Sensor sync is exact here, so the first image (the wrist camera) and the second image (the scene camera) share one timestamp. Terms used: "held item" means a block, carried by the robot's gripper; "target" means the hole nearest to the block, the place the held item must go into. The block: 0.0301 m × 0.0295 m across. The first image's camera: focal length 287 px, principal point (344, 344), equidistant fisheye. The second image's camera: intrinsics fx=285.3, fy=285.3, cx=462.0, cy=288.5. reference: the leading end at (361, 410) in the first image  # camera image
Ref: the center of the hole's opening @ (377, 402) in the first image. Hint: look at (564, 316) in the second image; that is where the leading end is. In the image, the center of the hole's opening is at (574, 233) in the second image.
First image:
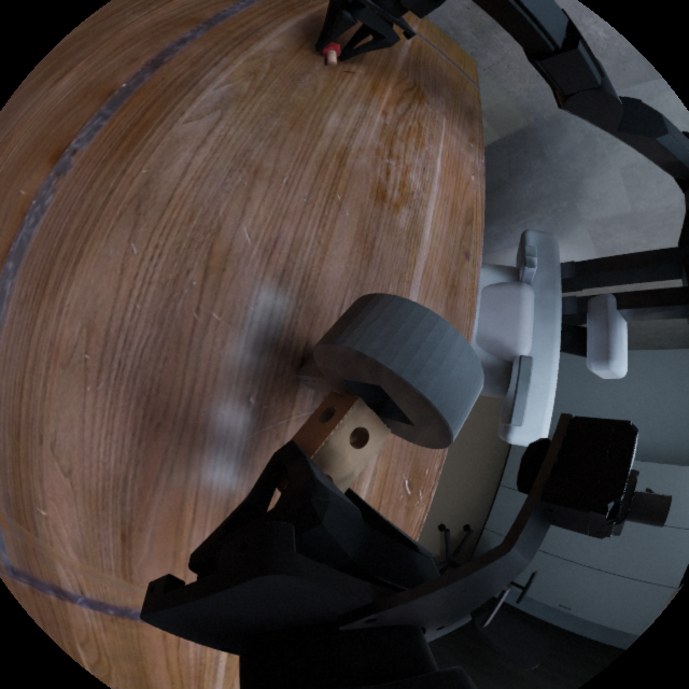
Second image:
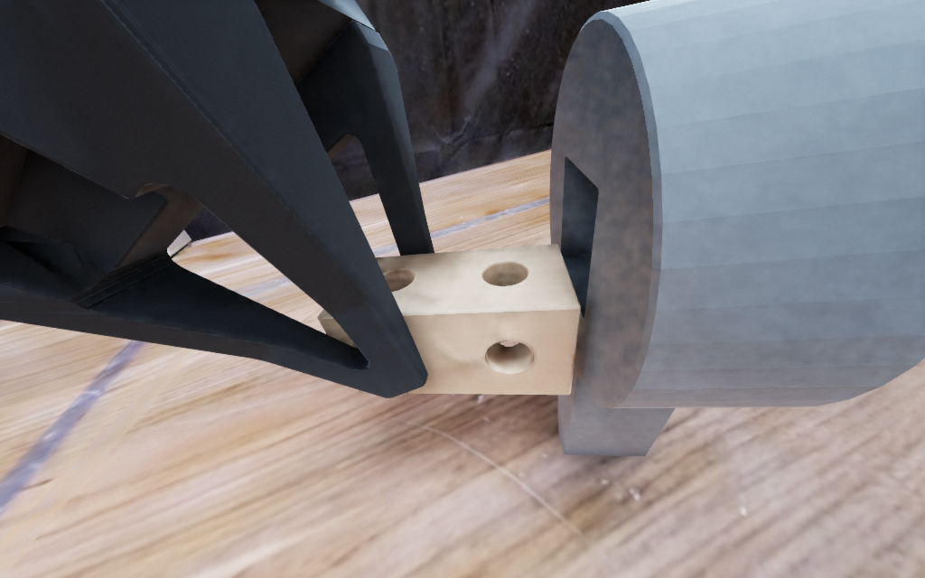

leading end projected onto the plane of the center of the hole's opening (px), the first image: (364, 405)
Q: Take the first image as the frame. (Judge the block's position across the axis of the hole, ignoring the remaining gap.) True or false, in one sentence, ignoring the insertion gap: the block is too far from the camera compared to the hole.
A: True, it is too far from the camera.
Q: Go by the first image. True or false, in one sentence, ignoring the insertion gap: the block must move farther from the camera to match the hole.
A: False, it must not move farther from the camera.
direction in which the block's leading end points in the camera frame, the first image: [0.61, -0.70, 0.38]
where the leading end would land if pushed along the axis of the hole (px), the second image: (575, 315)
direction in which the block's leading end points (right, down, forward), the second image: [0.98, -0.05, -0.17]
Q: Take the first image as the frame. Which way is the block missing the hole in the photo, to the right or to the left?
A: It's missing it to the left.
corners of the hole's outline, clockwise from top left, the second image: (565, 155), (599, 189), (584, 319), (560, 257)
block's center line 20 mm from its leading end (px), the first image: (339, 438)
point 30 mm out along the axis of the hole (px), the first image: (340, 451)
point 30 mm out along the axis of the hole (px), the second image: (459, 244)
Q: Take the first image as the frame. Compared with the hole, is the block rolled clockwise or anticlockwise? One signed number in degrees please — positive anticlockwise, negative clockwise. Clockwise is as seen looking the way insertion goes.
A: 1
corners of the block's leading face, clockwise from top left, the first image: (331, 390), (360, 396), (392, 430), (361, 420)
